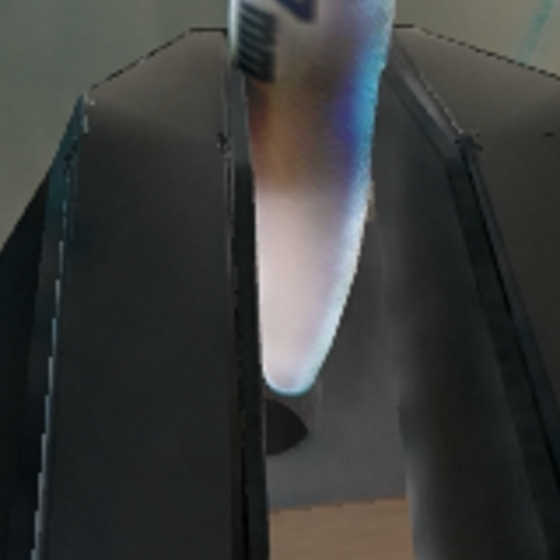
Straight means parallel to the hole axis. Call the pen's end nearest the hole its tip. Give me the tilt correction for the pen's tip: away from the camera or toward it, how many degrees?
Away from the camera, 13°
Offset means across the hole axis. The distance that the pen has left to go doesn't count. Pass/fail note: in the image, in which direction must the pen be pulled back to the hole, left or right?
Left
